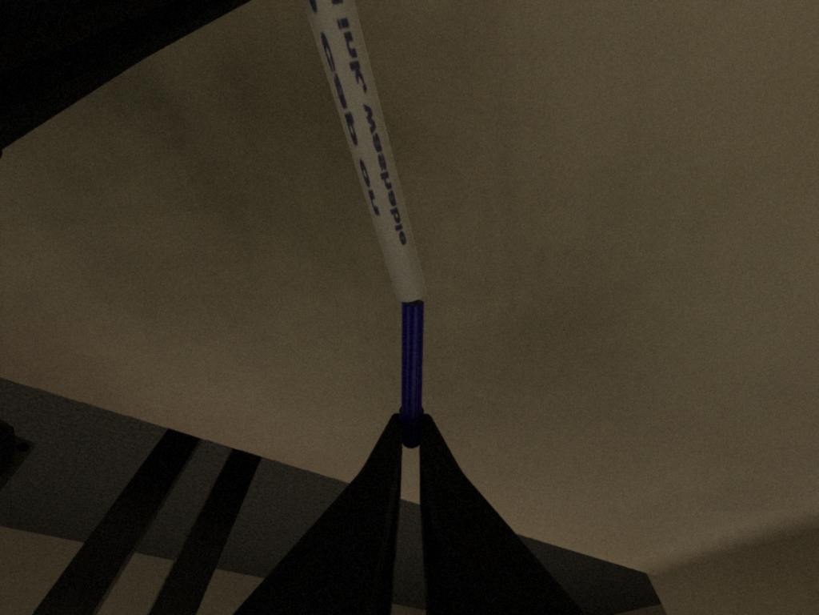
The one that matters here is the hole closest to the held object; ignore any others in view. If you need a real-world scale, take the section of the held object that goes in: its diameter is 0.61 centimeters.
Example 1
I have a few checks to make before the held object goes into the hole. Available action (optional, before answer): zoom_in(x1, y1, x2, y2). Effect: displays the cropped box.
zoom_in(360, 260, 490, 390)
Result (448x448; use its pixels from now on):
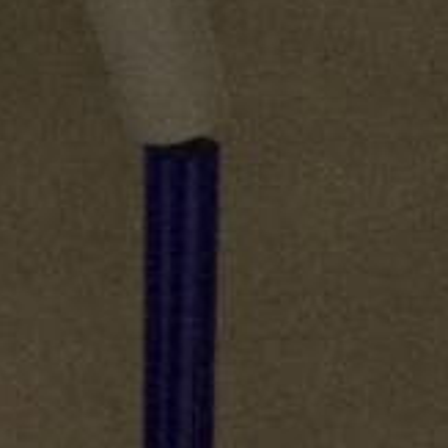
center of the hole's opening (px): (177, 114)
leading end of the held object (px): (181, 146)
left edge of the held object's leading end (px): (143, 147)
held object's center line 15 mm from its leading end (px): (180, 314)
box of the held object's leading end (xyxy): [143, 133, 219, 161]
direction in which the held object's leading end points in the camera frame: [0.01, -0.93, -0.38]
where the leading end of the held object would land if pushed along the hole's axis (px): (175, 125)
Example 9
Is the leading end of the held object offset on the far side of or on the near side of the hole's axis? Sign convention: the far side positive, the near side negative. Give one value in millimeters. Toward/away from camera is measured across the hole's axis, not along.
-1.5
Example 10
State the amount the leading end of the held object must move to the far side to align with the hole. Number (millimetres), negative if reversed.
1.5
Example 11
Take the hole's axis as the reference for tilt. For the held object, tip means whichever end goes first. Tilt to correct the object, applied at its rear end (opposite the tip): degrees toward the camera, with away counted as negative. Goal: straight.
-10°
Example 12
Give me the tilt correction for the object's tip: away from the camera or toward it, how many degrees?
Toward the camera, 10°
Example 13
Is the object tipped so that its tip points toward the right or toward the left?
Its tip points toward the right.
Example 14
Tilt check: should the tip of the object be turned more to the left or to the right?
left
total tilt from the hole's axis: 18°
